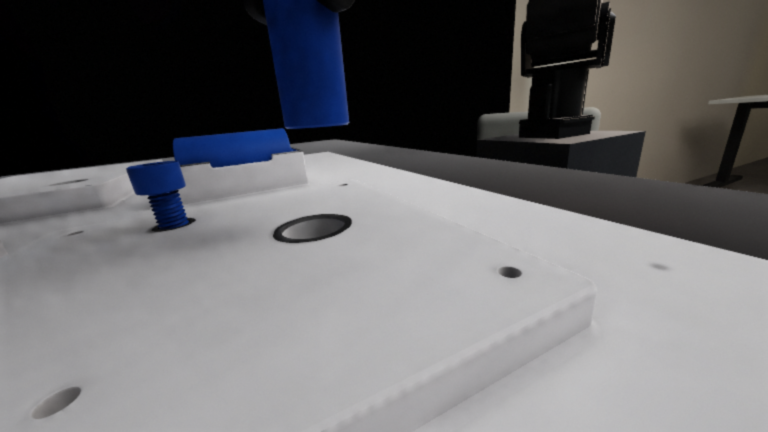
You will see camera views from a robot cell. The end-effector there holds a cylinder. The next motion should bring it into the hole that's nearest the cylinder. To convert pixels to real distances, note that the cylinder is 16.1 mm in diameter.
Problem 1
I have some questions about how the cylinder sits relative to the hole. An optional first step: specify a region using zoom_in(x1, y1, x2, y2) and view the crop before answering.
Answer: zoom_in(170, 0, 520, 350)
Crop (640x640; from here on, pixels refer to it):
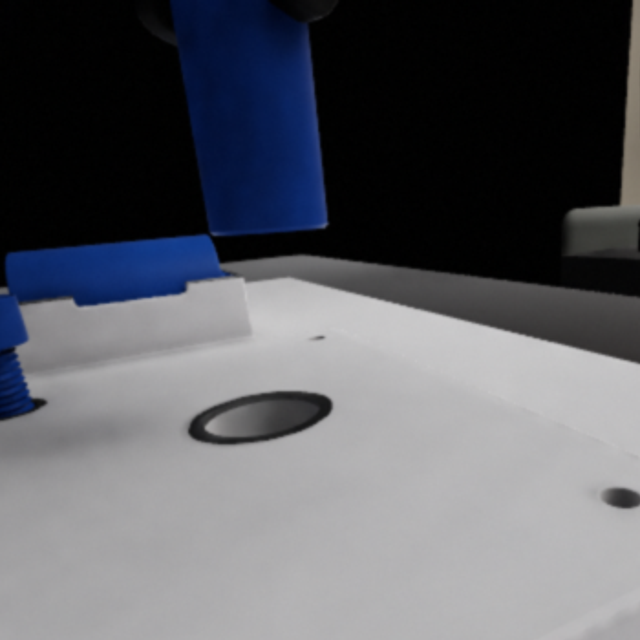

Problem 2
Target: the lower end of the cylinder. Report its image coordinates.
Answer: x=270, y=231

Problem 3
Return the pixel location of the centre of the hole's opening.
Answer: x=262, y=413

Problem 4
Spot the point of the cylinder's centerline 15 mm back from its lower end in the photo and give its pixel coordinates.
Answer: x=254, y=111

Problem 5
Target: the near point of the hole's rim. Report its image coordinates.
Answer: x=264, y=434

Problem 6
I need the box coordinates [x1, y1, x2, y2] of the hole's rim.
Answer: [203, 394, 319, 437]

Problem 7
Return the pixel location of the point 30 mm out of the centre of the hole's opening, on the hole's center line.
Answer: x=225, y=202

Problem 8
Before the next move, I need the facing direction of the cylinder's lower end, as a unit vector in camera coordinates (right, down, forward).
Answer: [0.07, 0.94, 0.33]

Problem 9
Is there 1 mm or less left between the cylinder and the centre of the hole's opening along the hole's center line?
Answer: No

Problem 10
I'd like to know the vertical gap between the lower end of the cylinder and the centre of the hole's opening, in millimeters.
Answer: 25.9 mm

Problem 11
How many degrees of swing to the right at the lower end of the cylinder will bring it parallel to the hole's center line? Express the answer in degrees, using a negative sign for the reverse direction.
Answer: 1

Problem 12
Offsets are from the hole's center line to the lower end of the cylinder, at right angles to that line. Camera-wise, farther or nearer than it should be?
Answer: Farther

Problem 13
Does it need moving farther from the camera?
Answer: No.

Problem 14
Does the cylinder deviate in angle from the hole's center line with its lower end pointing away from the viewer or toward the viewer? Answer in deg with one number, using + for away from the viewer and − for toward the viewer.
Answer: 0

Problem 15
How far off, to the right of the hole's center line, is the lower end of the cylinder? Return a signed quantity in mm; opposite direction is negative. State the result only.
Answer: 5.2

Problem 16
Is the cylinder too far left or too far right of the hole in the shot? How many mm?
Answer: Right, 5.2 mm
